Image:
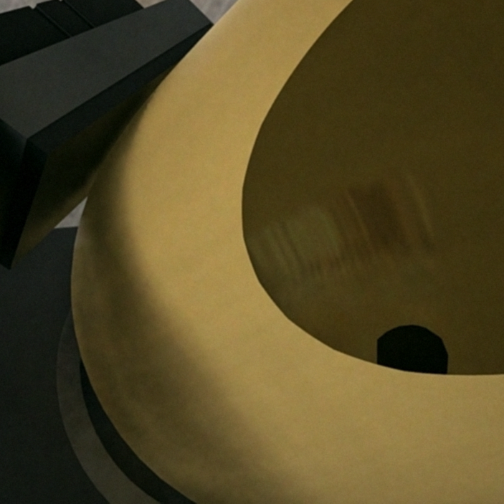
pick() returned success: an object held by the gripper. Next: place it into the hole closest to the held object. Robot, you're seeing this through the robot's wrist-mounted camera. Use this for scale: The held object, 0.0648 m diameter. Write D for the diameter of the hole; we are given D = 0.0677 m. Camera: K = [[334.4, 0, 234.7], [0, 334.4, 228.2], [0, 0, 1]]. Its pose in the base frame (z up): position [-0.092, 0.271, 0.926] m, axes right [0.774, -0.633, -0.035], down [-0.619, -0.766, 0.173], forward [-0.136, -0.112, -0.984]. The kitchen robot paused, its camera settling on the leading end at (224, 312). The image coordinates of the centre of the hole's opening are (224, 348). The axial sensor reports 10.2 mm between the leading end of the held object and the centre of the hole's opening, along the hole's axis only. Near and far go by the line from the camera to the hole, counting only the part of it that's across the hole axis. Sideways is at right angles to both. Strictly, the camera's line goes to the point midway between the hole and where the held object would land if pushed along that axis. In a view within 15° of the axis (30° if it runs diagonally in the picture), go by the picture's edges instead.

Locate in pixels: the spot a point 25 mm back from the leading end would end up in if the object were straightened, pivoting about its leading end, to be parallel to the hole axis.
(273, 244)
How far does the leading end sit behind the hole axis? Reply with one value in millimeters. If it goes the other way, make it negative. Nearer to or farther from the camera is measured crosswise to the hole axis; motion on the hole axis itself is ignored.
0
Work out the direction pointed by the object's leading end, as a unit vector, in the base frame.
[-0.66, -0.18, -0.73]
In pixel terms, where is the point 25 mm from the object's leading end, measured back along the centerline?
(272, 282)
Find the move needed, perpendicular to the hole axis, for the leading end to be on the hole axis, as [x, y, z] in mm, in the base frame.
[1.1, -5.0, 1.7]
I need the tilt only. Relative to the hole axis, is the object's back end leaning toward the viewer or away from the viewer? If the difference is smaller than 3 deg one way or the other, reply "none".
Toward
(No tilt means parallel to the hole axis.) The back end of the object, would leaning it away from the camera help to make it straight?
Yes
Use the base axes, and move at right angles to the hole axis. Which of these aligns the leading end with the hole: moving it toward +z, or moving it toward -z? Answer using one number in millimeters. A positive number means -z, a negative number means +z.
-2
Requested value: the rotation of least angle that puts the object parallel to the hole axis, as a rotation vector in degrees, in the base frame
[-10, 18, 4]
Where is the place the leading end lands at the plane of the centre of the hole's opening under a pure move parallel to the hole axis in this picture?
(208, 333)
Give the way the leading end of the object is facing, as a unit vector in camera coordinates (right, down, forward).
[-0.37, 0.42, 0.83]
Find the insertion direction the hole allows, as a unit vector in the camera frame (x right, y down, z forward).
[-0.41, 0.69, 0.60]
